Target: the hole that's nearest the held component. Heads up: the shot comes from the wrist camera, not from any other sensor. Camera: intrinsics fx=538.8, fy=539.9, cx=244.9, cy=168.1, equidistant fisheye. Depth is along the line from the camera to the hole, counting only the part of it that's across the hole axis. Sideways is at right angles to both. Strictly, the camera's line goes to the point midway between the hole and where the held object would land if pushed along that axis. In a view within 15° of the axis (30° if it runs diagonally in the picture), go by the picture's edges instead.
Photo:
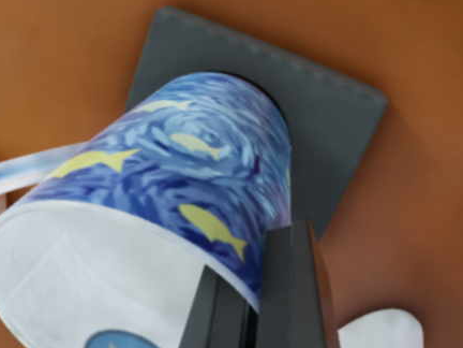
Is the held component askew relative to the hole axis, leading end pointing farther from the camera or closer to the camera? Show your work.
If it were straight, the held component would be seen about 21° from end-on
It's seen about 36° from end-on
Its rear end leans 36 - 21 = 15° farther from the camera, so its leading end points closer to the camera
=> Closer
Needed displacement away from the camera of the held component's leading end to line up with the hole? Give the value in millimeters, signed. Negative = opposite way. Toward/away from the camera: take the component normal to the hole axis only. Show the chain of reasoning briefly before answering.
Leading end at (217, 137), hole at (216, 143)
Gap along the axis ≈ 18.7 mm
Pushed straight in, it lands at (224, 124)
Its miss has a component of 20.4 px closer to the camera
Scale that way ≈ 1.98 px/mm
Offset = 20.4 / 1.98 = 10.3 mm
=> 10.3
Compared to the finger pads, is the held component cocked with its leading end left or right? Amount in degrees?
8° right
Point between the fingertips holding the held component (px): (270, 264)
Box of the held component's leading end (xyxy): [149, 71, 289, 195]
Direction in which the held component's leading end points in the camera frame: [0.23, -0.57, 0.79]
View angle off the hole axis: 22°
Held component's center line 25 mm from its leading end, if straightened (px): (207, 158)
